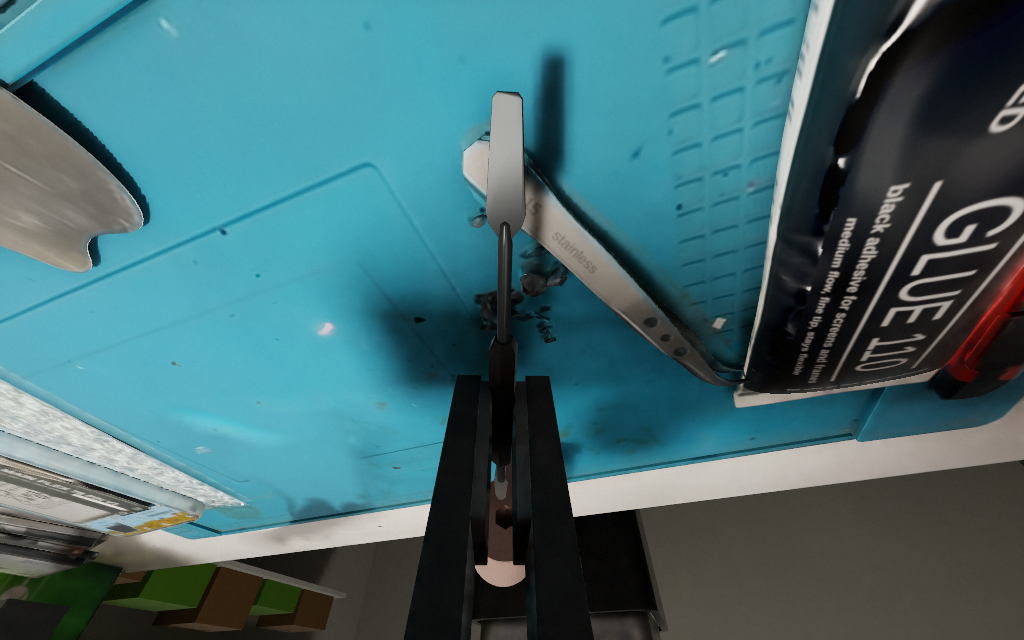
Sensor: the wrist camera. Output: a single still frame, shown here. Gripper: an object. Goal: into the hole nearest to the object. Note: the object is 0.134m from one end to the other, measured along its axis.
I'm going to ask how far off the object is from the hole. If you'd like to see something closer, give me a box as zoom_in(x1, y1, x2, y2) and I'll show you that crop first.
zoom_in(450, 460, 550, 560)
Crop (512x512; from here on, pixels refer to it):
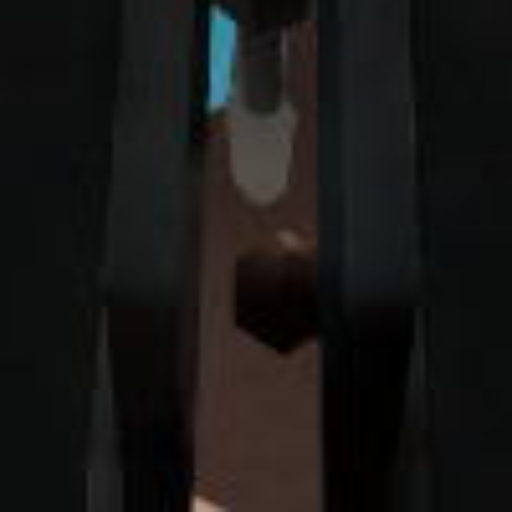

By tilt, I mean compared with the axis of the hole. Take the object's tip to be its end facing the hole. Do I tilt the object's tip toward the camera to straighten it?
No.

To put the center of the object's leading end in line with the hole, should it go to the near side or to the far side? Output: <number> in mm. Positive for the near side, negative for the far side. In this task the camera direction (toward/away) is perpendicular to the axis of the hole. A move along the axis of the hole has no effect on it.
5

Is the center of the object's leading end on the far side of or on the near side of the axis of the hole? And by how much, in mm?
far side, 5 mm
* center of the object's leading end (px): [260, 199]
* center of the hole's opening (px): [284, 292]
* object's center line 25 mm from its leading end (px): [263, 29]
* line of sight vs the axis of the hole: 18 degrees
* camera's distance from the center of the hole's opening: 15.7 cm
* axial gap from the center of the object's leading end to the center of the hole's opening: 3 mm
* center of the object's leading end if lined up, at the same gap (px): [285, 277]
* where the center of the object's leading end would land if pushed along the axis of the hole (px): [259, 214]
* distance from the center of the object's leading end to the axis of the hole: 6 mm
